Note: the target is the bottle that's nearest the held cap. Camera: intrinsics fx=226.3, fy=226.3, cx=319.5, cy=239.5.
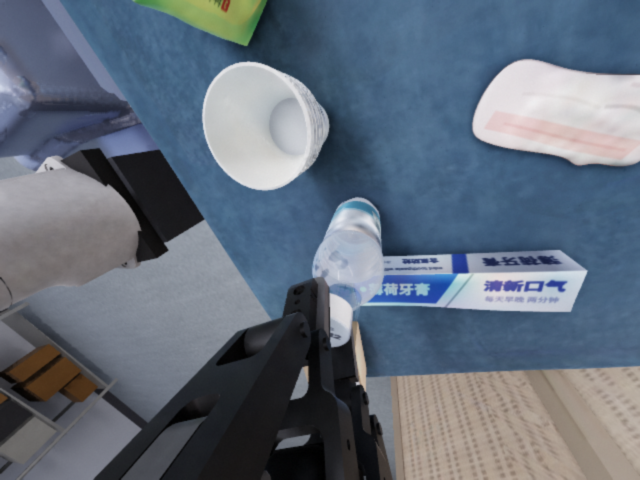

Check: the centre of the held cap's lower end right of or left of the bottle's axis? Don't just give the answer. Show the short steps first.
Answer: Leading end at (327, 308), bottle at (340, 311)
Gap along the axis ≈ 7.3 mm
Pushed straight on, it lands at (329, 300)
Its miss has a component of 12.4 px left
Scale that way ≈ 1.59 px/mm
Offset = 12.4 / 1.59 = 7.8 mm
So: left
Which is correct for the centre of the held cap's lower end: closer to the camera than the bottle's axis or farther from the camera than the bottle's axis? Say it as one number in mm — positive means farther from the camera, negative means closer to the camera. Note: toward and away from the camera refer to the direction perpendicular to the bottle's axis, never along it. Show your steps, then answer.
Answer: Leading end at (327, 308), bottle at (340, 311)
Gap along the axis ≈ 7.3 mm
Pushed straight on, it lands at (329, 300)
Its miss has a component of 8.8 px closer to the camera
Scale that way ≈ 1.15 px/mm
Offset = 8.8 / 1.15 = 7.7 mm
So: -7.7
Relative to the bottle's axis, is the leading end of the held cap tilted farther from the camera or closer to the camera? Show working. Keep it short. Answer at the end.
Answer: If it were straight, the held cap would be seen about 46° from end-on
It's seen about 53° from end-on
Its tail end leans 53 - 46 = 7° farther from the camera, so its leading end points closer to the camera
So: closer
